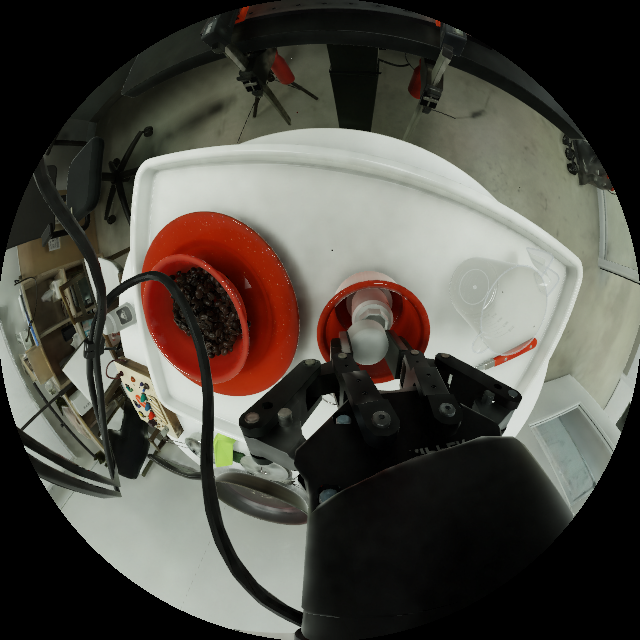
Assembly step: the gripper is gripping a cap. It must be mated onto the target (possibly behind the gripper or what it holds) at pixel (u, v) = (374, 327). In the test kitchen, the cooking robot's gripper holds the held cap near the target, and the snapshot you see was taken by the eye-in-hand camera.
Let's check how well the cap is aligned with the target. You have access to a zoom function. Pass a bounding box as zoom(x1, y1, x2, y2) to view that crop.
zoom(320, 280, 420, 380)
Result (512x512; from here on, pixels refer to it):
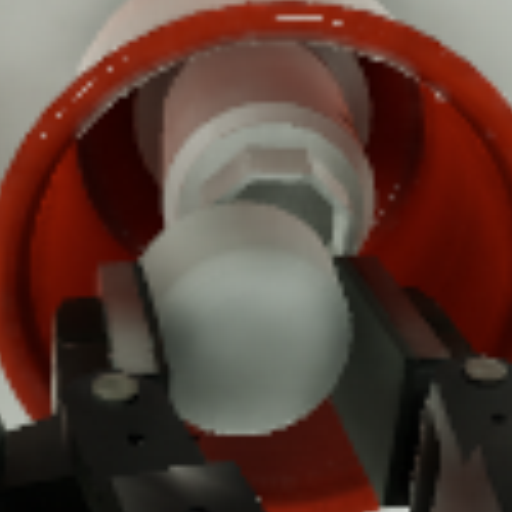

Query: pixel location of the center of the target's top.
[278, 245]

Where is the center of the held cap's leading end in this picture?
[233, 301]

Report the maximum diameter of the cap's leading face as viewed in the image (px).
213

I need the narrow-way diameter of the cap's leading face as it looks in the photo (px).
186

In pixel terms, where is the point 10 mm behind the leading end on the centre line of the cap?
[245, 333]

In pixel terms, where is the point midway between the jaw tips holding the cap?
[230, 319]

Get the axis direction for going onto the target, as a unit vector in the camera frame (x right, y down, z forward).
[0.15, -0.38, 0.91]

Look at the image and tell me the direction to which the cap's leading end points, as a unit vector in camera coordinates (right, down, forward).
[0.01, -0.37, 0.93]

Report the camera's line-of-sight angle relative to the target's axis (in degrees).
25

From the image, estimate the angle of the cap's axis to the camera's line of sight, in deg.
29

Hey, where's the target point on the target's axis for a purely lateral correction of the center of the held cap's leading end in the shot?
[285, 284]

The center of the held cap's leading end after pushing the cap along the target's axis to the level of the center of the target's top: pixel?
[230, 261]

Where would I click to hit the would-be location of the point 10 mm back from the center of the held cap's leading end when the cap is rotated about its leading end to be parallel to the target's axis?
[235, 334]

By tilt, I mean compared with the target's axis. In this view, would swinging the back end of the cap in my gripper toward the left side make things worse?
No

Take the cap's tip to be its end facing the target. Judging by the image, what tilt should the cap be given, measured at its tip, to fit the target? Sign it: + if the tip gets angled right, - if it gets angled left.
8°
